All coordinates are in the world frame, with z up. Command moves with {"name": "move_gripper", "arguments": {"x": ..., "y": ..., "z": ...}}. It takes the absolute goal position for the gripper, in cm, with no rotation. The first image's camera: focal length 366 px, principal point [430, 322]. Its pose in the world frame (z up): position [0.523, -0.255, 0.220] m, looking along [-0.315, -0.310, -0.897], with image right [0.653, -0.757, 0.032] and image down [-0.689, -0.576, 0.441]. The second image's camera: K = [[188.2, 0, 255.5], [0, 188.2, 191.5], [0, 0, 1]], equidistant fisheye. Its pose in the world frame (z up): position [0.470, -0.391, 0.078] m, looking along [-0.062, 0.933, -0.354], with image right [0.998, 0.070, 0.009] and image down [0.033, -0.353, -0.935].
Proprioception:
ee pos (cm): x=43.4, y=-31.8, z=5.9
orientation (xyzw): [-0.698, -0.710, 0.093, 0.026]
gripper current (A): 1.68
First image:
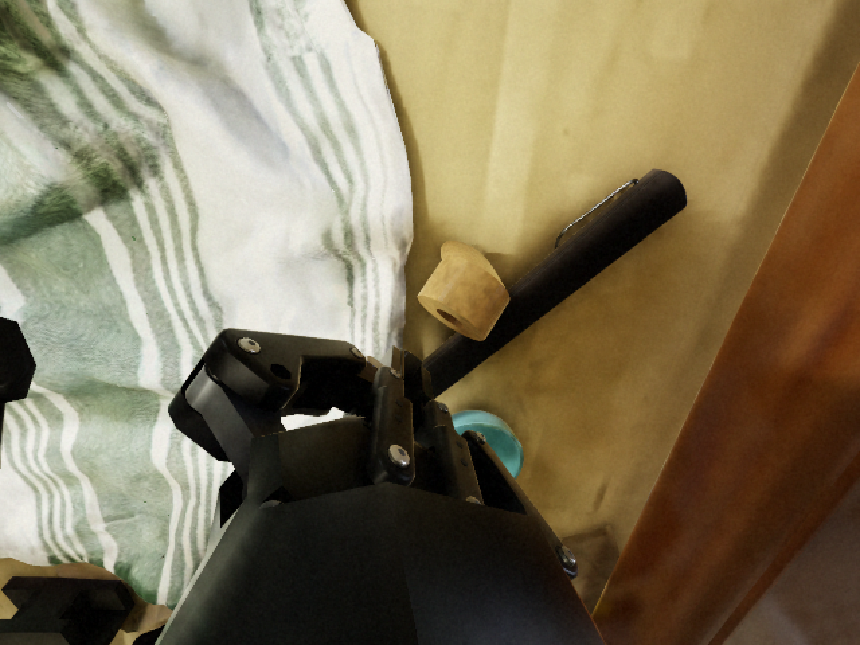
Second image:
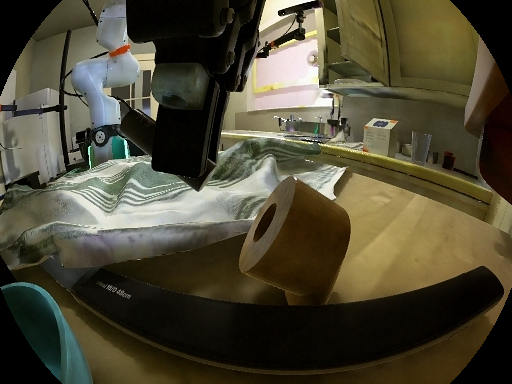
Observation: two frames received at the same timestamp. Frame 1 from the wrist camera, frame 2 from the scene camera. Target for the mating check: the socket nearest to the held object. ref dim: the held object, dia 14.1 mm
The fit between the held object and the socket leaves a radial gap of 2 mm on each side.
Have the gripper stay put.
{"name": "move_gripper", "arguments": {"x": 43.4, "y": -31.8, "z": 5.9}}
